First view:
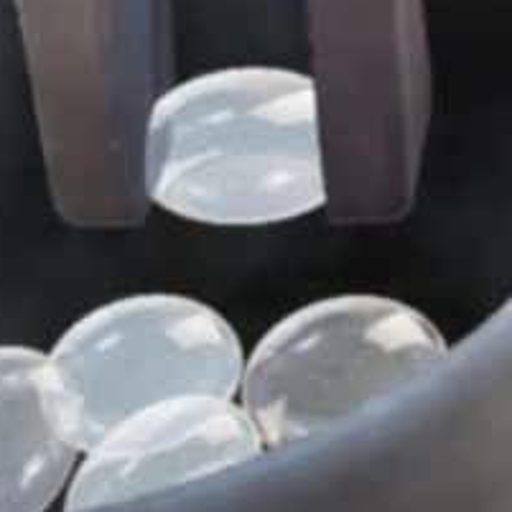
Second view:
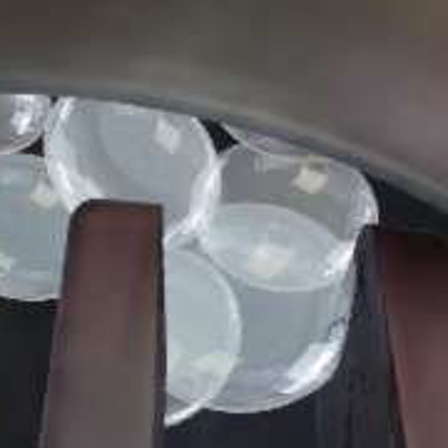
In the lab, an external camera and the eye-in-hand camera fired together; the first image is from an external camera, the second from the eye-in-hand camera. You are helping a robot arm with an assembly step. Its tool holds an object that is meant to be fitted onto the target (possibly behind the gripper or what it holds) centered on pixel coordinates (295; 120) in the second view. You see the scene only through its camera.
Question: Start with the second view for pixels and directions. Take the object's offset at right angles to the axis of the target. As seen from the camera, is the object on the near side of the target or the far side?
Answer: far
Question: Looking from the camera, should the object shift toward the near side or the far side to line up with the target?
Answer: Near side
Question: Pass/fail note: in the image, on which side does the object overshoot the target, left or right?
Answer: Left
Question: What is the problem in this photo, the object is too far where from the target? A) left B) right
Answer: A
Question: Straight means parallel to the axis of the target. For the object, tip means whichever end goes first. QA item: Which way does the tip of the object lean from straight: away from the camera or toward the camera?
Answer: The tip leans 8° away from the camera.
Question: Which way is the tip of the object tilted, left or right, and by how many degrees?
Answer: Left, 9 degrees
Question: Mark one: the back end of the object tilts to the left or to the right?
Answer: right
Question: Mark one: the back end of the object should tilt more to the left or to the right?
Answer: left
